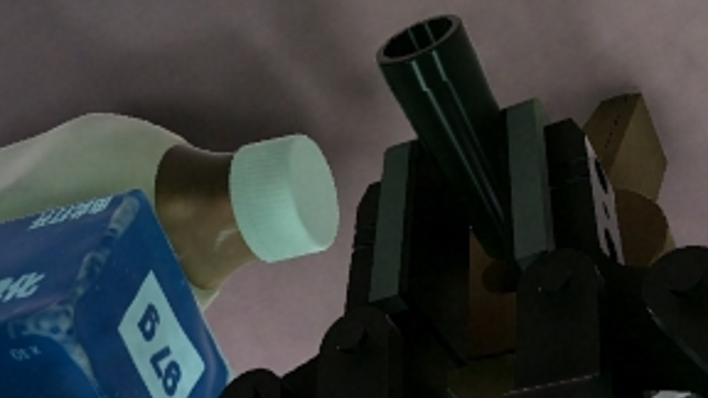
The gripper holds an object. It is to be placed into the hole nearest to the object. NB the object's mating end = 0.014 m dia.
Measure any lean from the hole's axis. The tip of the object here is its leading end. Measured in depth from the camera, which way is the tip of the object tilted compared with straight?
Away from the camera

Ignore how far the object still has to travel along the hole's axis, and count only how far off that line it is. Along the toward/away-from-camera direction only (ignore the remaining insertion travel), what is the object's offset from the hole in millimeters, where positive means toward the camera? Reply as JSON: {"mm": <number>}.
{"mm": 14}

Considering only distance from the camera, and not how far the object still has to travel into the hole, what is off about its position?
It is too close to the camera

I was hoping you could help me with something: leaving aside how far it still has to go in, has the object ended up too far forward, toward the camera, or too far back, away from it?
forward
